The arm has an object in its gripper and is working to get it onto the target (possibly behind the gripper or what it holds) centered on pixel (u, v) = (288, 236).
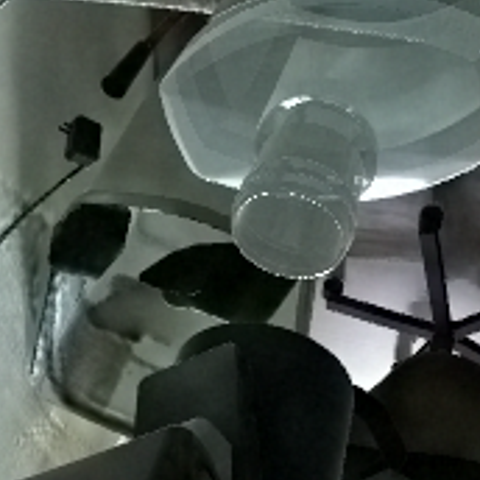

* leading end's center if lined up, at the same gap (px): [232, 398]
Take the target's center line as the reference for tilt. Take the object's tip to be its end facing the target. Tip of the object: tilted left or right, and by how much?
Left by 2°
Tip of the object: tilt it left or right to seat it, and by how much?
Right by 2°
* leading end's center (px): [263, 385]
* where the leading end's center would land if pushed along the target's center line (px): [314, 220]
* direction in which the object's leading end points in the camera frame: [0.23, -0.56, 0.79]
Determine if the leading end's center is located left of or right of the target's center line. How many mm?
right, 5.8 mm
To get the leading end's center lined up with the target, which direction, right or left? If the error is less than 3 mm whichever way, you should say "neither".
left
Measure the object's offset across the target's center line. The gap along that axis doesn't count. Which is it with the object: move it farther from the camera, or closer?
Move it farther from the camera, 9.3 mm.
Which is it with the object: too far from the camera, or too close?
Too close to the camera, 9.3 mm.
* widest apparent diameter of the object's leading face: 183 px
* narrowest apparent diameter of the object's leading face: 116 px
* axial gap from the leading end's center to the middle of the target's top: 57.6 mm
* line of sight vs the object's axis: 51 degrees
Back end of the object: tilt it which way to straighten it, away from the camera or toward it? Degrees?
Away from the camera, 5°
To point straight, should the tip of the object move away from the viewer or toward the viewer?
toward
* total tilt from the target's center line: 6 degrees
